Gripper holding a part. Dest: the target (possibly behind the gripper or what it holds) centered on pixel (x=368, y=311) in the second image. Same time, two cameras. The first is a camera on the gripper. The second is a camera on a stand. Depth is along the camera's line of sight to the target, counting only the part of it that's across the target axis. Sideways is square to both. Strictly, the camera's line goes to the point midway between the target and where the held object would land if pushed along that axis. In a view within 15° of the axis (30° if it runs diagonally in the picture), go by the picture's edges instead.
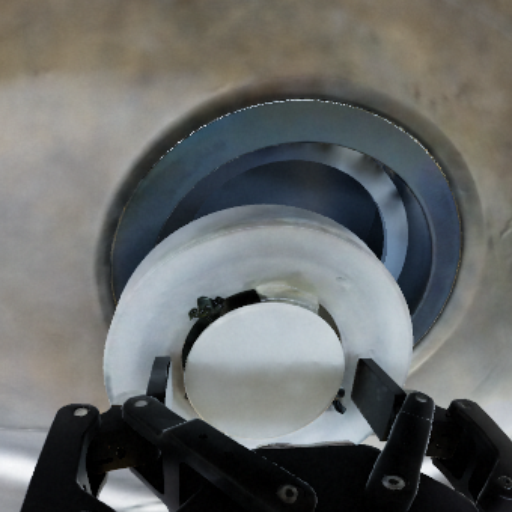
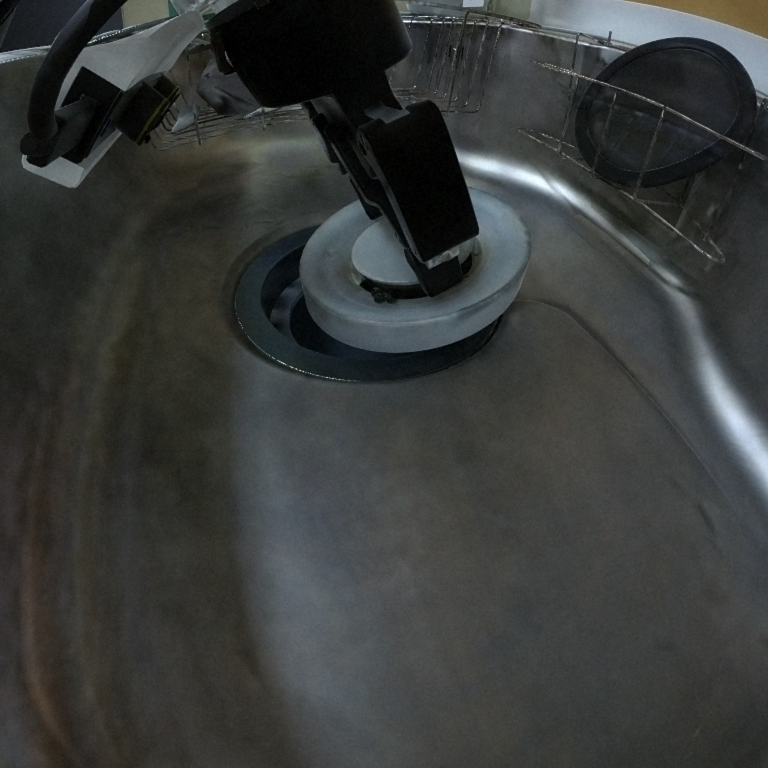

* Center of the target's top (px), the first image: (290, 262)
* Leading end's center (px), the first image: (263, 356)
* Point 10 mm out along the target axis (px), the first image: (294, 272)
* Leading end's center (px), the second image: (411, 262)
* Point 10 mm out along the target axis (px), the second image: (368, 301)
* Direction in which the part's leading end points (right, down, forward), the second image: [0.21, 0.54, 0.81]
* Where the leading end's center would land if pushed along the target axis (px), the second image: (405, 323)
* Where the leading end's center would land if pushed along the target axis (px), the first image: (250, 291)
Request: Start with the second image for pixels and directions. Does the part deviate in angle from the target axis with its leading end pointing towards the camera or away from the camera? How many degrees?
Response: Away, 7 deg
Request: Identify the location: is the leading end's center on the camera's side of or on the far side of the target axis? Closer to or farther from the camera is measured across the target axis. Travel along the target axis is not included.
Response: Camera's side
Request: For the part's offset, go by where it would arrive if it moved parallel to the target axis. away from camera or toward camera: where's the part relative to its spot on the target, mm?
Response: toward camera, 11 mm
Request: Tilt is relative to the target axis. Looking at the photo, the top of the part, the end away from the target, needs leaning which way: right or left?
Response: right
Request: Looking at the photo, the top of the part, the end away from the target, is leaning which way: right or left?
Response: left
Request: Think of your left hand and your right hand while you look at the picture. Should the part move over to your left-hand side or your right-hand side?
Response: It should move over to the left-hand side.
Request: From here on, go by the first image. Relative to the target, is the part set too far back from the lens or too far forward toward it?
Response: Too far back from the lens, 11 mm.
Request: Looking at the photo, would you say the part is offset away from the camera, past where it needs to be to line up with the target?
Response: Yes
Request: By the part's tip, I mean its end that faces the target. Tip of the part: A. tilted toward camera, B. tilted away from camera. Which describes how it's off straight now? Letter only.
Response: B
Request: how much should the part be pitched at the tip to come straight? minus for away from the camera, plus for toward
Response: +15°
